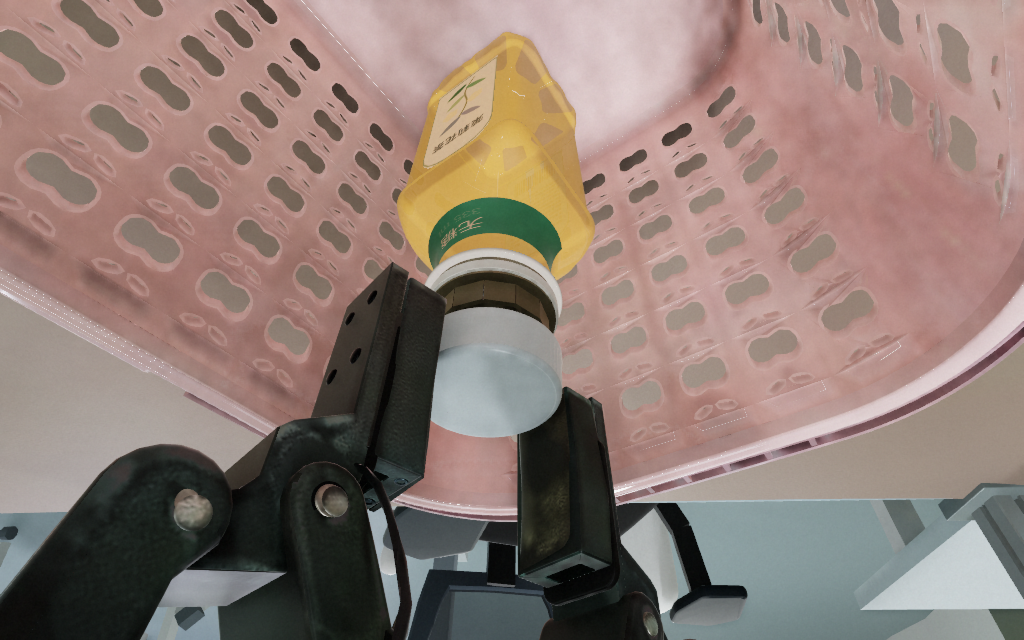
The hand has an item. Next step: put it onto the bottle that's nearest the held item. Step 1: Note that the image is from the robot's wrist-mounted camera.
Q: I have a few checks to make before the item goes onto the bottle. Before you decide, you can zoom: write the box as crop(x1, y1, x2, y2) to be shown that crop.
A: crop(360, 240, 590, 470)
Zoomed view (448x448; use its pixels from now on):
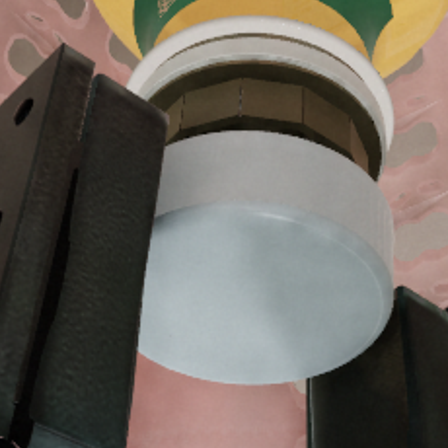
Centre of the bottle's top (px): (253, 199)
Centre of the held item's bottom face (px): (250, 231)
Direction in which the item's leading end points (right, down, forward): [0.01, -0.71, 0.70]
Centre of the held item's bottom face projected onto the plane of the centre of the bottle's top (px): (253, 184)

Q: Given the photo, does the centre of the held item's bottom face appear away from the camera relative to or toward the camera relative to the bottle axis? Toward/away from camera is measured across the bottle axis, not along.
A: Toward

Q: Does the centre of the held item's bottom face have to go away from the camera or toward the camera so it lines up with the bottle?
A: Away

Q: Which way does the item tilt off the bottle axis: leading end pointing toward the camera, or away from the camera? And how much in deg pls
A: 0°
